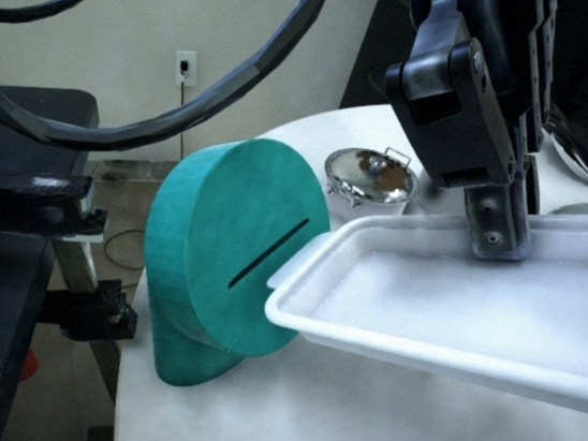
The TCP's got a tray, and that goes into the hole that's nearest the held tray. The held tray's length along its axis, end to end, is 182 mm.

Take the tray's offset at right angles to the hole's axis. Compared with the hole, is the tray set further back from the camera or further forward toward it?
Further back

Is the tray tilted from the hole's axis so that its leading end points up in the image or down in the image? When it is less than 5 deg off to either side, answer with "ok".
ok

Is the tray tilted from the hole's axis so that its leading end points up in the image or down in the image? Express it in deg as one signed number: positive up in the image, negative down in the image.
-0.7

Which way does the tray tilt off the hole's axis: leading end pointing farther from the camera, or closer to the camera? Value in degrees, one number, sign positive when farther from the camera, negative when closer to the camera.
0.0
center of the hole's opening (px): [272, 249]
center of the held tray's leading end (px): [291, 258]
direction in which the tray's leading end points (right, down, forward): [-0.72, -0.05, 0.70]
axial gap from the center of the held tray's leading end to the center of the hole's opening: 12.5 mm
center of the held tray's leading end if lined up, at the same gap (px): [289, 250]
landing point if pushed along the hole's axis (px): [274, 256]
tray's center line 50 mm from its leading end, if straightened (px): [377, 267]
